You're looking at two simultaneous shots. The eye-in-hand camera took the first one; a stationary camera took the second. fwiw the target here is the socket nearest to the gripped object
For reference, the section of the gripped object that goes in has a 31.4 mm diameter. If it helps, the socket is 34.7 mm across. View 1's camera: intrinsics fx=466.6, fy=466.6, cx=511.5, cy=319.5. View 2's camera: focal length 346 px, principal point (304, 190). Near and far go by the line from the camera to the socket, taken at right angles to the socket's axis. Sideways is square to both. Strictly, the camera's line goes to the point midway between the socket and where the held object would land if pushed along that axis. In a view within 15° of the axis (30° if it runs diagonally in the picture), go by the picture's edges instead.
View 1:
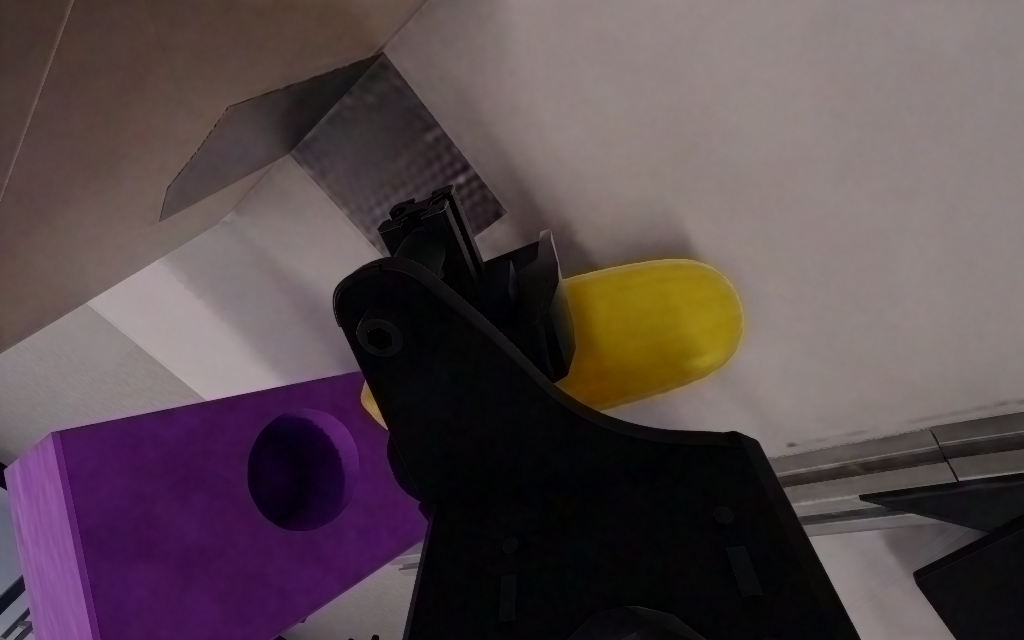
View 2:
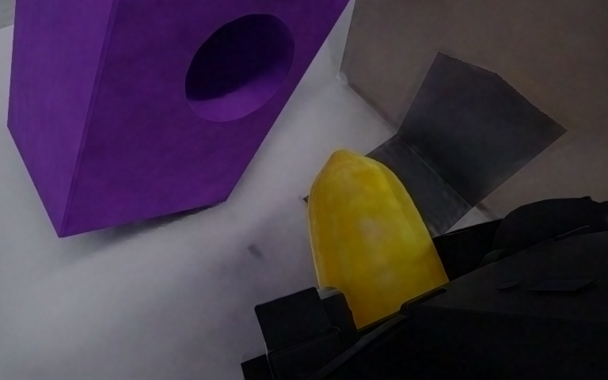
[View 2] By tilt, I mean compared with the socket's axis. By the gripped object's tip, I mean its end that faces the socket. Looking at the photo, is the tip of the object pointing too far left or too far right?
It's pointing too far right.

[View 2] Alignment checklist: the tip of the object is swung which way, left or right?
right

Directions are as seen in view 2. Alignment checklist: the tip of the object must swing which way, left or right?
left

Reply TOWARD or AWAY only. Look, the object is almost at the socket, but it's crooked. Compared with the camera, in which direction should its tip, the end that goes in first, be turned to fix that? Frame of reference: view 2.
AWAY

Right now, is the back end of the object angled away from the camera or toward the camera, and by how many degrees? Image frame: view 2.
Away from the camera, 8 degrees

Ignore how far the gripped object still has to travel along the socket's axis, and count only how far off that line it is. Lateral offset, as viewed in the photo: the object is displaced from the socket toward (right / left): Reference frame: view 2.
Right

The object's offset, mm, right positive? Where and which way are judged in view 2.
5.6 mm

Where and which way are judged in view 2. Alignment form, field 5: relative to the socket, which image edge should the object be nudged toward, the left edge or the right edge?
Left edge

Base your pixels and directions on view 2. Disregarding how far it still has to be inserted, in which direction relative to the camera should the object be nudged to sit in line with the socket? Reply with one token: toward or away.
toward
